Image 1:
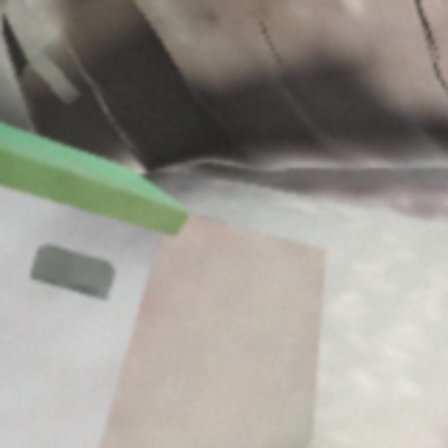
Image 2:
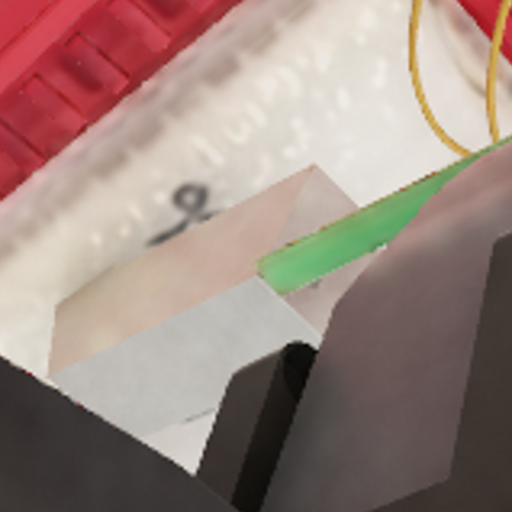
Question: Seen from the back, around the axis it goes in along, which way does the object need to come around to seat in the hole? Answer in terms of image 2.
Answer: Counterclockwise

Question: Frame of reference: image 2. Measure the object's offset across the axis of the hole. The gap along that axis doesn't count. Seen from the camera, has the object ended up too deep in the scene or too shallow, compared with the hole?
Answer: Too shallow

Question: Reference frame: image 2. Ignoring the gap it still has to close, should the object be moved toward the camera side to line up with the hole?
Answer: No

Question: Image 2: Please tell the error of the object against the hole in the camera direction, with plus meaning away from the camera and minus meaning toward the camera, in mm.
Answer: -10 mm
